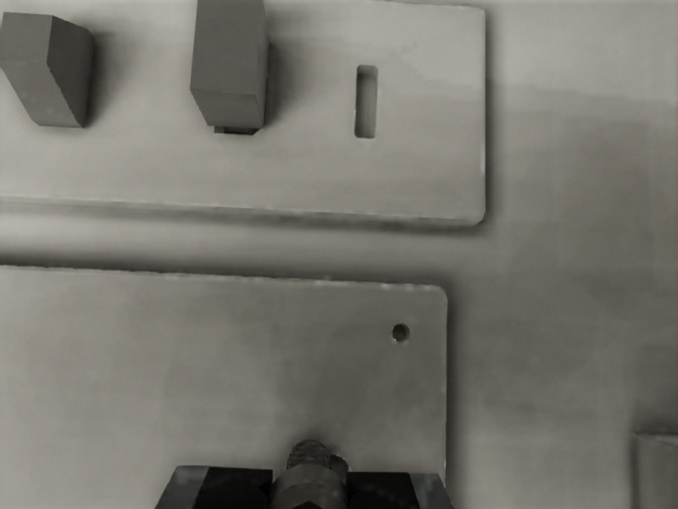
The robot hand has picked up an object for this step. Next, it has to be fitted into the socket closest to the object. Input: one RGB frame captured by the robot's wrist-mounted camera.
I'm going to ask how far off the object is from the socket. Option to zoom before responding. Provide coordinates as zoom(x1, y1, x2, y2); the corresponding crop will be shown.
zoom(250, 359, 400, 509)
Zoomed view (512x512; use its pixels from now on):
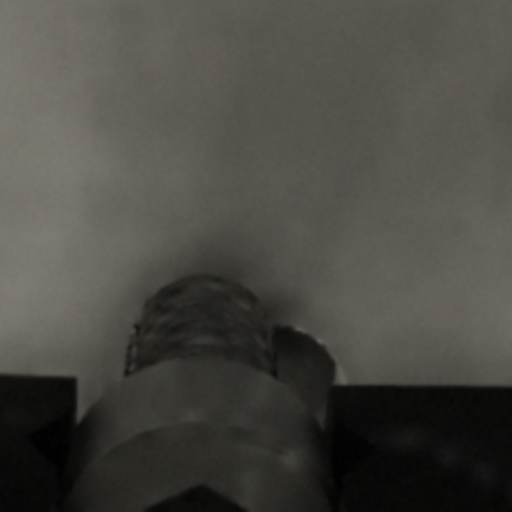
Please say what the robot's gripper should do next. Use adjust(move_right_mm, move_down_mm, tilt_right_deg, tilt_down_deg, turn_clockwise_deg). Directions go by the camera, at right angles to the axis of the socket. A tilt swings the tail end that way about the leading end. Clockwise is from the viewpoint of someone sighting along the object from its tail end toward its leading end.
adjust(4.2, 3.9, 0, -6, 0)
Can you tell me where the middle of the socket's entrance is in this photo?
[274, 402]
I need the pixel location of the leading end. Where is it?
[202, 345]
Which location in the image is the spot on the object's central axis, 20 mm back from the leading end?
[197, 494]
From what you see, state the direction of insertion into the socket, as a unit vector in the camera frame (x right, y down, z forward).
[-0.05, 0.15, 0.99]
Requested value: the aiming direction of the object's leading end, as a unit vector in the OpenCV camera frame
[-0.04, 0.04, 1.00]
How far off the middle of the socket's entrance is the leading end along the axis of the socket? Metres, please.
Hard to tell when looking along the axis: roughly 0.0000 to 0.0110 m. A side view would help.
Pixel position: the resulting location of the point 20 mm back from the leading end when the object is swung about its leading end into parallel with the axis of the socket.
[199, 446]
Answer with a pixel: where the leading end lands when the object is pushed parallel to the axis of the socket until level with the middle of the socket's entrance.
[202, 333]
